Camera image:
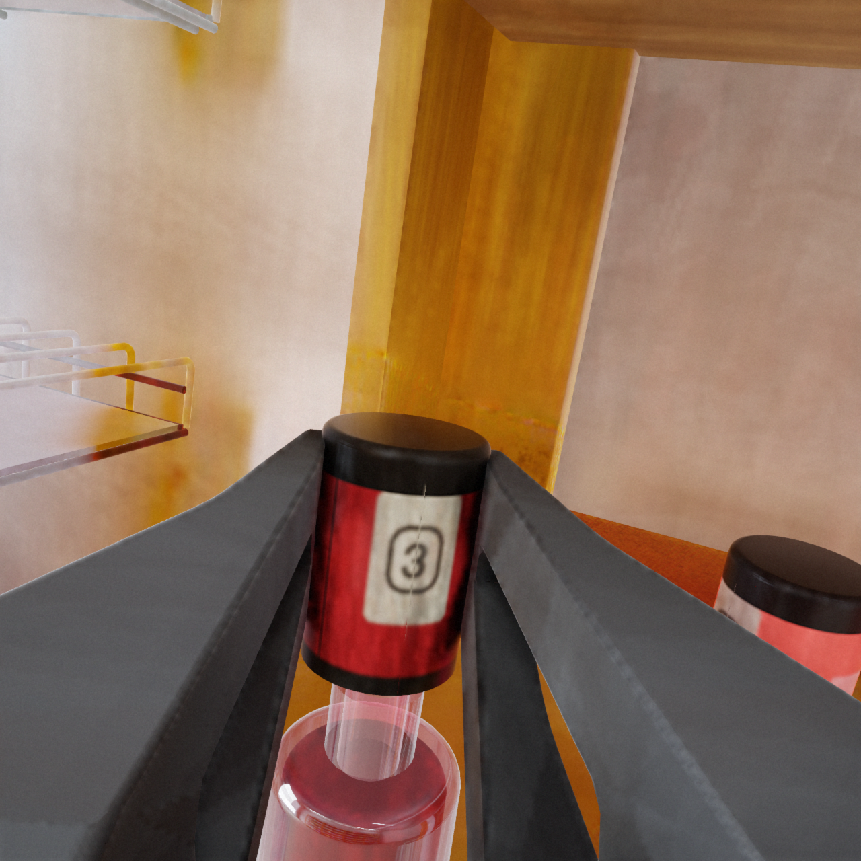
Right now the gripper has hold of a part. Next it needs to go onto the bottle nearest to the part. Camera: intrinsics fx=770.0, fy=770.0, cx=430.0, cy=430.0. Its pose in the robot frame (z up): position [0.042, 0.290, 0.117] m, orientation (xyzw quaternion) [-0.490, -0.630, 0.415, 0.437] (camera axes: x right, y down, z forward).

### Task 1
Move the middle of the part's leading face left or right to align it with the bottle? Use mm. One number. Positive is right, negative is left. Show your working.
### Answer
Leading end at x=379, y=651, bottle at x=379, y=677
Gap along the axis ≈ 3.9 mm
Pushed straight on, it lands at x=375, y=676
Its miss has a component of 4.4 px left
Scale that way ≈ 7.15 px/mm
Offset = 4.4 / 7.15 = 0.6 mm
=> 0.6
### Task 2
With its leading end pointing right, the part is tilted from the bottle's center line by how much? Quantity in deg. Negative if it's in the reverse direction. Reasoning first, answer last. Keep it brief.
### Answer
Leading end at x=379, y=651
30 mm back along its center line: x=406, y=443
If it were straight, that would be at x=408, y=447
The difference has a component of 2.8 px left
At about 7.75 px/mm, that's 2.8 / 7.75 = 0.4 mm
Its rear end leans asin(0.4 / 30) = 1° that way, so its leading end points right
=> 1
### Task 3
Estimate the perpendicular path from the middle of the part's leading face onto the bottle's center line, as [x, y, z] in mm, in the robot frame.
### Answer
[0.1, 0.6, 0.0]
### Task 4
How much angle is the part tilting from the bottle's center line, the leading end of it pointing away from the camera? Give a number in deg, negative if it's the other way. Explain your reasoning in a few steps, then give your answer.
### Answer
If it were straight, the part would be seen about 58° from end-on
It's seen about 61° from end-on
Its rear end leans 61 - 58 = 3° farther from the camera, so its leading end points closer to the camera
=> -3
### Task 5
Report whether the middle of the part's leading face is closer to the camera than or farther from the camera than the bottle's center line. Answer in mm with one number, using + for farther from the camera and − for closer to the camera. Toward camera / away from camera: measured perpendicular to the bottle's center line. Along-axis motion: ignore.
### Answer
0.2
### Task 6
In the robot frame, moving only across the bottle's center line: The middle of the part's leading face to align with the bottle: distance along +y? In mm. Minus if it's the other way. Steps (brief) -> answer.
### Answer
Move right ≈ 0.6 mm, along [-0.12, 0.99, 0.00]
Move farther from the camera ≈ -0.2 mm, along [-0.99, -0.12, 0.00]
y: 0.6 × 0.99 + -0.2 × -0.12 = 0.6 mm
=> 0.6
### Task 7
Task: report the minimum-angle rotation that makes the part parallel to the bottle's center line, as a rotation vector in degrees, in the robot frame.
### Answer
[-1, 3, 0]
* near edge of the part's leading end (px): x=372, y=694
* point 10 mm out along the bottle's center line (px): x=389, y=614
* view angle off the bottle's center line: 56 deg
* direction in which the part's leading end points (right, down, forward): [-0.13, 0.97, 0.21]
